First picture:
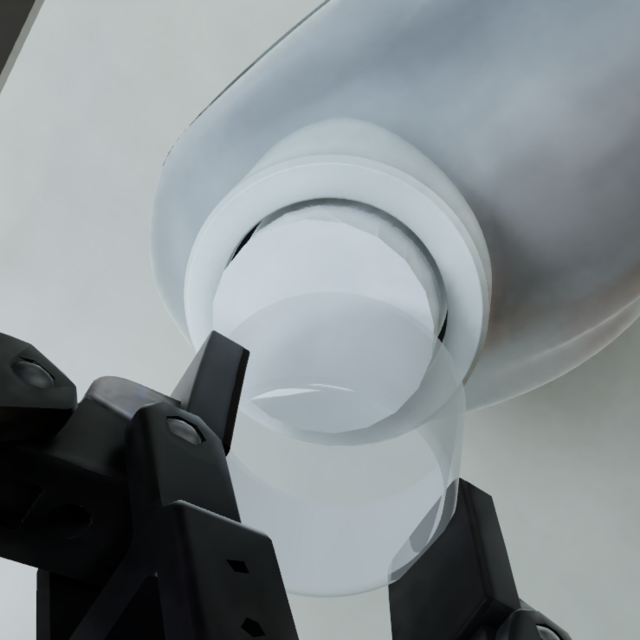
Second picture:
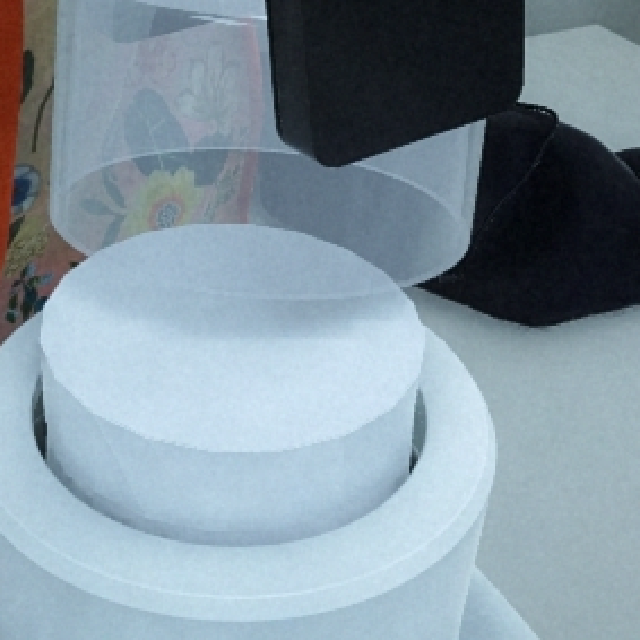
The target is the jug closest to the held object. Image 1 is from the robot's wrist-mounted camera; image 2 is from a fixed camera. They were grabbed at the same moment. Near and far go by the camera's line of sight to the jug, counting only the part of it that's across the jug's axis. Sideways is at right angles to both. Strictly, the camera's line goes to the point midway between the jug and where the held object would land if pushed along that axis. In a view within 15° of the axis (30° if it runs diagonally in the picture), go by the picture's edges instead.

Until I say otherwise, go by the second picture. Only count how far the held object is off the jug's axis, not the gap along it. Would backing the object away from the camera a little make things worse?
Yes
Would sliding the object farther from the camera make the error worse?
Yes
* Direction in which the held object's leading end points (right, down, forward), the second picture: [-0.06, 0.91, 0.40]
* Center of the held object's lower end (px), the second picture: (259, 213)
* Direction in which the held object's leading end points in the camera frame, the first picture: [0.09, -0.55, 0.83]
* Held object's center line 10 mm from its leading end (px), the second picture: (266, 126)
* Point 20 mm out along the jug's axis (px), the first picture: (297, 372)
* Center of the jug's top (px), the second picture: (232, 319)
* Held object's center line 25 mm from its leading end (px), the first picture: (317, 492)
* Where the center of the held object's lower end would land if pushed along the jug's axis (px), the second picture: (256, 257)
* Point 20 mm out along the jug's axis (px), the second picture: (241, 149)
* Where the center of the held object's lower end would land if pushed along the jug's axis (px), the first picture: (341, 393)
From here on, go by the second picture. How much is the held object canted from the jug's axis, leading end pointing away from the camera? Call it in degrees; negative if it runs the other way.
-11
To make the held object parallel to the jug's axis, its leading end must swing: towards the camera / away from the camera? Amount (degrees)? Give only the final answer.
Away, 11°
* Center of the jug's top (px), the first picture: (321, 331)
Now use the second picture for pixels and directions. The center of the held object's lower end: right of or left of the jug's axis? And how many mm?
Right, 2 mm
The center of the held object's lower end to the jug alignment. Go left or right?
Left
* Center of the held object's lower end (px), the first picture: (335, 406)
